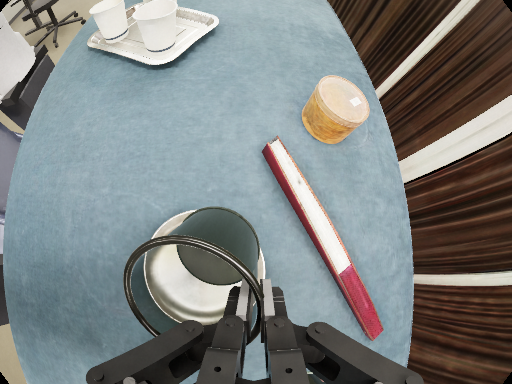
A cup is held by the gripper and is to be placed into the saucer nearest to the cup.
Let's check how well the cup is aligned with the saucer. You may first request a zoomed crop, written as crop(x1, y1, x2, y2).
crop(110, 84, 410, 384)
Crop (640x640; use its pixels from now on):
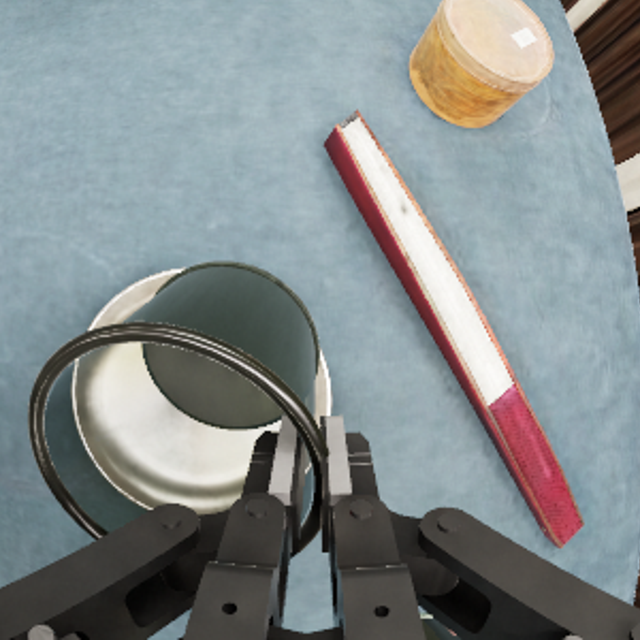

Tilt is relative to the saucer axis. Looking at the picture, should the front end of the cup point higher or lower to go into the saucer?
lower

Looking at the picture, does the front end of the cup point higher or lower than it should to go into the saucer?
higher

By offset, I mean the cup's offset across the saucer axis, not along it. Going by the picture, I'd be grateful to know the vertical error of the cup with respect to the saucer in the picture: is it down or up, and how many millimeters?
Up, 27.1 mm

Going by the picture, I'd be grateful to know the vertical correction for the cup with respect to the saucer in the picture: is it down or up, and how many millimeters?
Down, 27.1 mm

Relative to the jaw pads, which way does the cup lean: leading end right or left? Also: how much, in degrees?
1° right
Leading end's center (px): [228, 349]
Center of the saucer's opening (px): [198, 399]
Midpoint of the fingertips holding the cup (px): [312, 453]
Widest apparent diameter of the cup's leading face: 180 px
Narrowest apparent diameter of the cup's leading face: 160 px
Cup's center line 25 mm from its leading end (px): [216, 371]
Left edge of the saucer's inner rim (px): [75, 390]
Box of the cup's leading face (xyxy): [143, 260, 319, 426]
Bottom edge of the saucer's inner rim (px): [200, 519]
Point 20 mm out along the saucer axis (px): [195, 403]
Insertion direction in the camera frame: [-0.18, 0.26, 0.95]
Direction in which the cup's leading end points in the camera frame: [0.04, -0.13, 0.99]
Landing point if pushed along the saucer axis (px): [228, 349]
